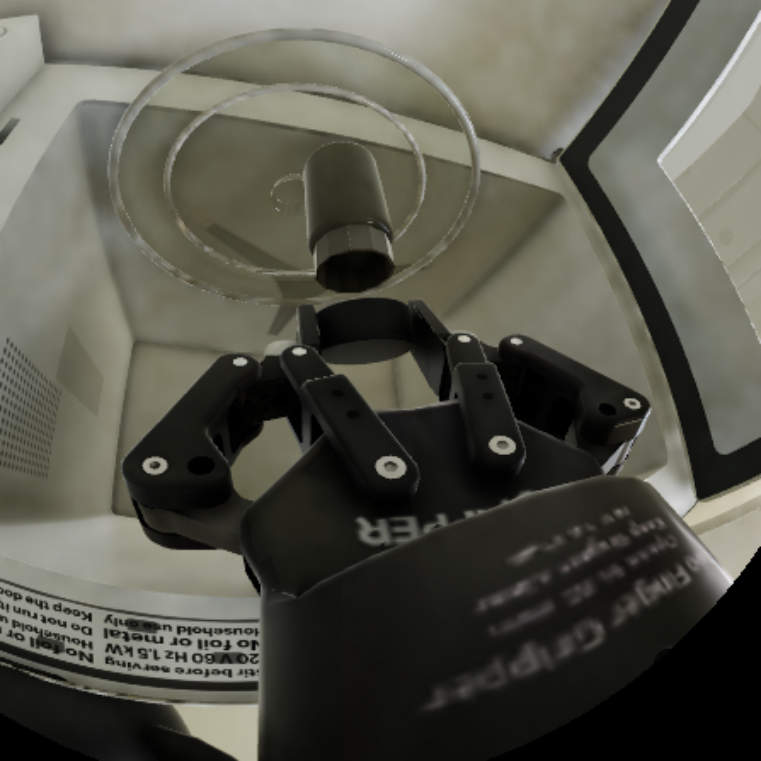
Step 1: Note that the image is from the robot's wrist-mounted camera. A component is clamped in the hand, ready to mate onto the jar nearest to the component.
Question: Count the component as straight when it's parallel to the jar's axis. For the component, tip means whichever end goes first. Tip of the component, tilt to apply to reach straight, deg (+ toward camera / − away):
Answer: -6°

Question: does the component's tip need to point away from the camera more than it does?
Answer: yes

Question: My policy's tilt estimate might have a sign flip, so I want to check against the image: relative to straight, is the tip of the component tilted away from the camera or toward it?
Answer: The tip is tilted toward the camera.
